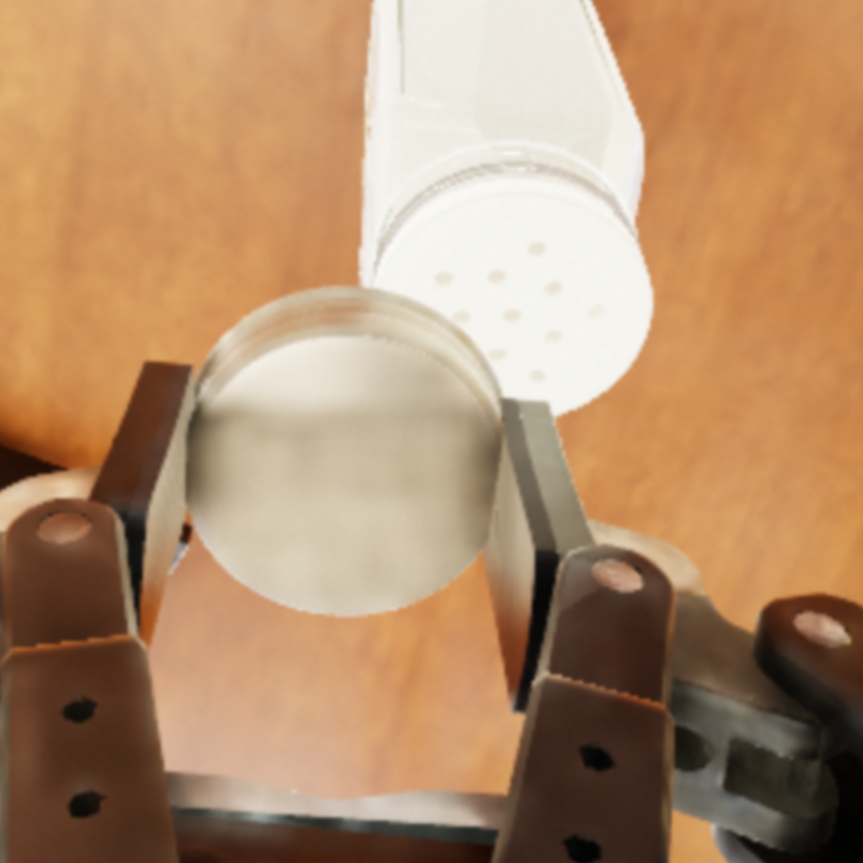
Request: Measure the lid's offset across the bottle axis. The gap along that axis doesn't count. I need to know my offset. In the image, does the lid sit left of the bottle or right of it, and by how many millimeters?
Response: Left of it, 24.0 mm
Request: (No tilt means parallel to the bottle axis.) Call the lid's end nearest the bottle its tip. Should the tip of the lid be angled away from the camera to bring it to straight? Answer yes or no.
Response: no
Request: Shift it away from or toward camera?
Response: Toward
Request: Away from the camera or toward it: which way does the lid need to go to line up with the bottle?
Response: toward
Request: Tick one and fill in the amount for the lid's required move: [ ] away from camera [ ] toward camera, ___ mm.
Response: Toward camera, 10.8 mm
